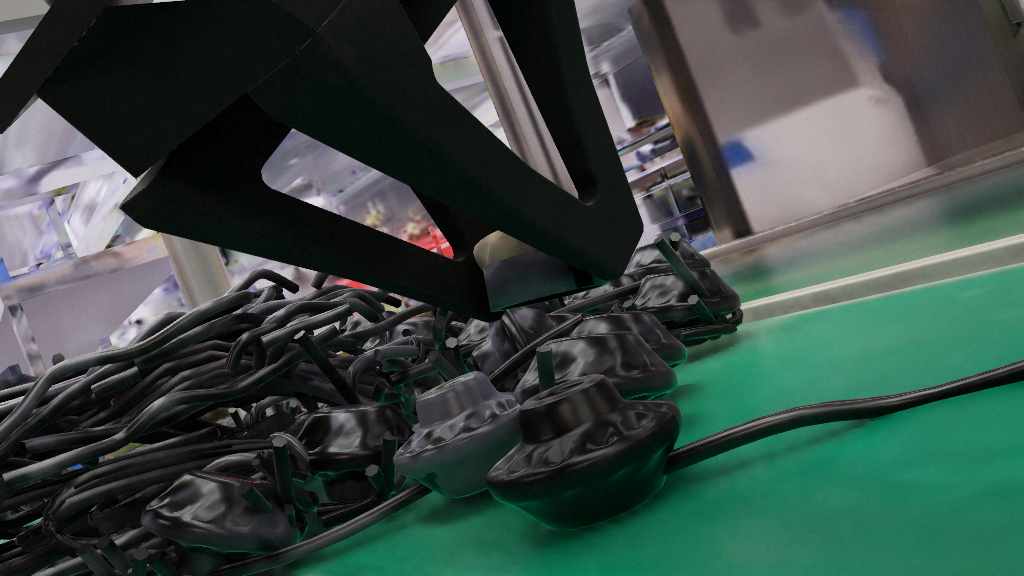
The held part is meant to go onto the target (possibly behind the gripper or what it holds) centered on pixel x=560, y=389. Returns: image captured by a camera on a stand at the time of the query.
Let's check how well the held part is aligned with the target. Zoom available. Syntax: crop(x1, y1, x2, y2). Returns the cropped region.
crop(490, 210, 730, 450)
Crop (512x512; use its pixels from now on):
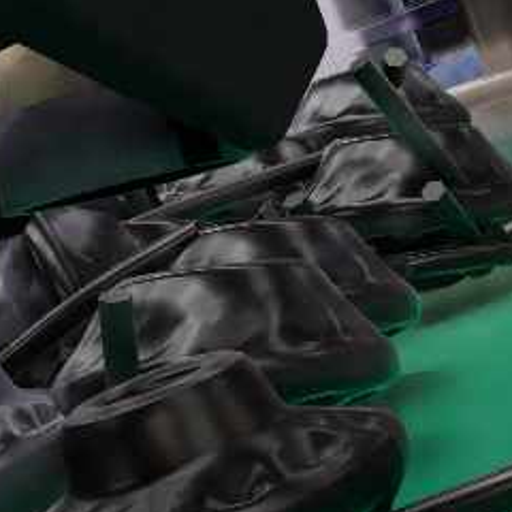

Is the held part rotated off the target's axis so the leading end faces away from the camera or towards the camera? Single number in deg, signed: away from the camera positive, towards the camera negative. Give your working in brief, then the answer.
If it were straight, the held part would be seen about 88° from end-on
It's seen about 93° from end-on
Its back end leans 93 - 88 = 5° away from the camera, so its leading end points towards the camera
=> -5

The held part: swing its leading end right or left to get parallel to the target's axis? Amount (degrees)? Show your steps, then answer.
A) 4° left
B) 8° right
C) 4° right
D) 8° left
Leading end at [128, 186]
10 mm back along its center line: [104, 85]
If it were straight, that would be at [90, 89]
The difference has a component of 14.5 px right
At about 10.44 px/mm, that's 14.5 / 10.44 = 1.4 mm
Its back end leans asin(1.4 / 10) = 8° that way, so its leading end points left
=> B

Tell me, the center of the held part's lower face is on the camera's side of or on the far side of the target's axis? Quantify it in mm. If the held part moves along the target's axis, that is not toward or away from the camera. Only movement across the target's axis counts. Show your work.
Leading end at [128, 186], target at [150, 382]
Gap along the axis ≈ 17.3 mm
Pushed straight on, it lands at [194, 354]
Its miss has a component of 9.3 px away from the camera
Scale that way ≈ 1.28 px/mm
Offset = 9.3 / 1.28 = 7.3 mm
=> far side, 7.3 mm

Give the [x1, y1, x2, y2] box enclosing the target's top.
[56, 344, 242, 420]

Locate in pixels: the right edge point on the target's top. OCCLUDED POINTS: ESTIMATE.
[244, 345]

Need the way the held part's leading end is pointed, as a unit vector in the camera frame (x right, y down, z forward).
[0.23, 0.97, -0.06]

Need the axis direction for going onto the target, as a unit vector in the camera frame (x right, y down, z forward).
[0.37, 0.93, 0.01]

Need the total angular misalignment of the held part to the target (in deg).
9°
